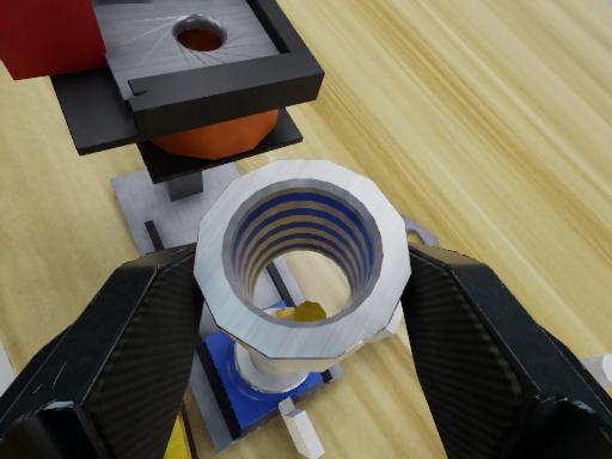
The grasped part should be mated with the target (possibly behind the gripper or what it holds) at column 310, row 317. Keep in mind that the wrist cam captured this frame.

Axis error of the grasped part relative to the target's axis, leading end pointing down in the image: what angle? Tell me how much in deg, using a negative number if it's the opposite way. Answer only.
-1

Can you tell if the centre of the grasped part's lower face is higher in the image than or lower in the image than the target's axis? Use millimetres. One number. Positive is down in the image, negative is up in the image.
-5

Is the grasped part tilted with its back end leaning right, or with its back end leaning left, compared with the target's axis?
left

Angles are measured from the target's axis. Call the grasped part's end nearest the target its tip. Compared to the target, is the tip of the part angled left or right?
Right.

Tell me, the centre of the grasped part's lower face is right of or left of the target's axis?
left

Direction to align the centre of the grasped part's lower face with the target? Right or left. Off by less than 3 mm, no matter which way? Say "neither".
right

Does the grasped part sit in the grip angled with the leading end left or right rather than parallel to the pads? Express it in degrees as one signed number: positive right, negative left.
1

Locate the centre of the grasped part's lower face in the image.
(302, 296)

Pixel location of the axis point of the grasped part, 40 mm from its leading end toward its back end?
(302, 252)

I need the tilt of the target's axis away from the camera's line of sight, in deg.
18 degrees

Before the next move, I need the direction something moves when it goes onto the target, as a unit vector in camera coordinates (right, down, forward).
[-0.23, 0.43, 0.88]

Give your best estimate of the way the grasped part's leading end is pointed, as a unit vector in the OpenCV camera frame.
[-0.01, 0.42, 0.91]

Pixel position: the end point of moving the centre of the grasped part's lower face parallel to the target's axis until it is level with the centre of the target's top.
(298, 301)
